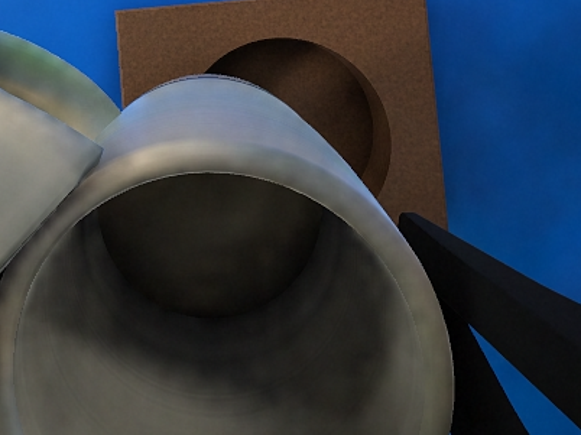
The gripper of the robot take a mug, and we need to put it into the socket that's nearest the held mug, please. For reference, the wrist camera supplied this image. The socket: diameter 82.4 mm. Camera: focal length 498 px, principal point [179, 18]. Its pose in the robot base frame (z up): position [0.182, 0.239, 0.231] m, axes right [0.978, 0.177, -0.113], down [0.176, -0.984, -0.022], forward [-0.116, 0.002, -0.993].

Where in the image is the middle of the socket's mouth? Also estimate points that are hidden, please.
[283, 141]
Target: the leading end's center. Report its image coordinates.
[208, 186]
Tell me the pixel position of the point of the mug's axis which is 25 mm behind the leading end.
[210, 210]
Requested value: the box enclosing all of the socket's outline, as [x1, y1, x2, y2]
[180, 38, 390, 246]
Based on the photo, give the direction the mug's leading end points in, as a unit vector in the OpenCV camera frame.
[0.03, 0.04, 1.00]
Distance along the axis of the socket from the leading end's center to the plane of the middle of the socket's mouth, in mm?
Hard to tell when looking along the axis: about 6 to 28 mm. A side view would settle it.
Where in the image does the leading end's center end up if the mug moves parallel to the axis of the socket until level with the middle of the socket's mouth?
[211, 168]
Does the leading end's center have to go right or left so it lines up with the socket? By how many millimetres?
28.6 mm right
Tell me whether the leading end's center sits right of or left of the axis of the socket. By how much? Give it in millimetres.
28.6 mm left
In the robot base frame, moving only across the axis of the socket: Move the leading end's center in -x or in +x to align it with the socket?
+x
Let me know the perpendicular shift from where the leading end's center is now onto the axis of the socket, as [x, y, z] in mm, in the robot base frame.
[26.0, 16.6, 0.0]
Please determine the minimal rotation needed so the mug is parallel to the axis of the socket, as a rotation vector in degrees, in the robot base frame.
[2, -4, 0]
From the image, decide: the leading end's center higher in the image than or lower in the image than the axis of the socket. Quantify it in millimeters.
11.7 mm lower
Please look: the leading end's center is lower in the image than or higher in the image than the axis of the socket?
Lower
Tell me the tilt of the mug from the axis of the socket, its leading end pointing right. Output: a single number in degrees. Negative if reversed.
-5
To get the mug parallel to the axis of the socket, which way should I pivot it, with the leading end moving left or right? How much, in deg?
5° right
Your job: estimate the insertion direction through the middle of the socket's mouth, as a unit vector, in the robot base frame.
[0.00, 0.00, -1.00]
